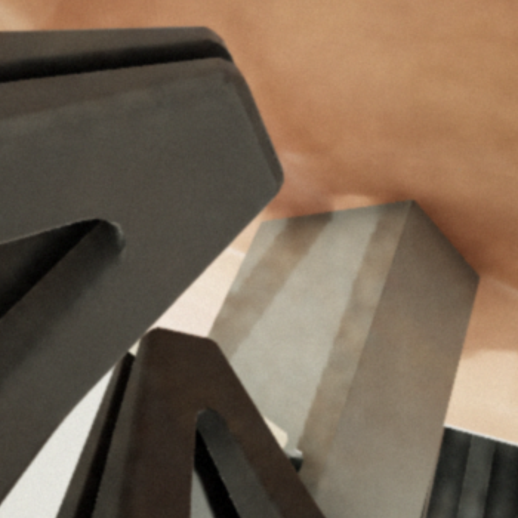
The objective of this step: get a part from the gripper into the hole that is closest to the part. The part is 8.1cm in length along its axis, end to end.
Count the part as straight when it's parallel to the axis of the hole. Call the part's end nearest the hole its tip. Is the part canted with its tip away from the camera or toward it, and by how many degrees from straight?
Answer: Tip toward the camera, 11°

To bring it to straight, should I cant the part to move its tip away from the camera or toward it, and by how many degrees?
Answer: Tip away from the camera, 11°

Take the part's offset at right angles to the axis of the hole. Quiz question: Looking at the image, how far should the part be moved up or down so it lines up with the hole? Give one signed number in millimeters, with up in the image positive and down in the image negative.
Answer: -2 mm

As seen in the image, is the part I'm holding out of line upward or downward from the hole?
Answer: upward

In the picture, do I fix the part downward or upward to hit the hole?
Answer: Fix it downward in the picture.
